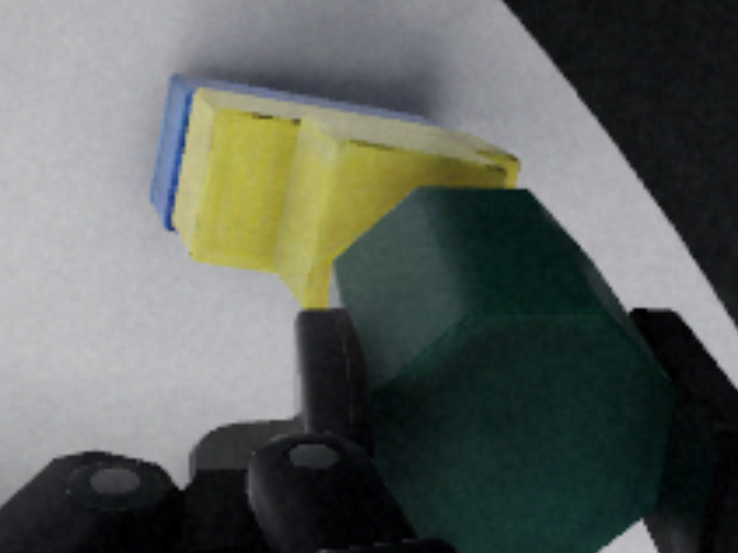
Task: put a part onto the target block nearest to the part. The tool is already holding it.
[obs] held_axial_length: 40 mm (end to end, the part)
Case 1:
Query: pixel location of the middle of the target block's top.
(408, 241)
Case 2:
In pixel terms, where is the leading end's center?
(458, 310)
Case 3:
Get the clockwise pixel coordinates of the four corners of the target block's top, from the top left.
(339, 136), (513, 168), (471, 340), (299, 315)
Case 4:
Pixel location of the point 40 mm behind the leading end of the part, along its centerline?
(515, 458)
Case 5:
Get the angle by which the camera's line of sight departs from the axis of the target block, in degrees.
23 degrees
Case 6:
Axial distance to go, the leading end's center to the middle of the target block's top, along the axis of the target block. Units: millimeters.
32.5 mm
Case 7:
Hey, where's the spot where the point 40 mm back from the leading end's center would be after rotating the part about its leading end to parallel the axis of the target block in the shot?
(572, 413)
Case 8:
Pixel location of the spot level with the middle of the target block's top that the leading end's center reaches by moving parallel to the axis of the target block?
(393, 251)
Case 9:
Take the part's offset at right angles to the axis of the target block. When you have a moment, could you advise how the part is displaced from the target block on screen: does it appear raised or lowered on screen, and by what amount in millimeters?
Lowered, 1.5 mm
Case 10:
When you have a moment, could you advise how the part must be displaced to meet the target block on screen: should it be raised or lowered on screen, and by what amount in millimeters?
Raised, 1.5 mm
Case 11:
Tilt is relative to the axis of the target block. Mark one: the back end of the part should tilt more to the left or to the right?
right
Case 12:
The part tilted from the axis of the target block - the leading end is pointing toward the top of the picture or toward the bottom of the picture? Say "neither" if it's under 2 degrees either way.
Up
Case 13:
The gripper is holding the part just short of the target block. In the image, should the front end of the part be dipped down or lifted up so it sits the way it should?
down
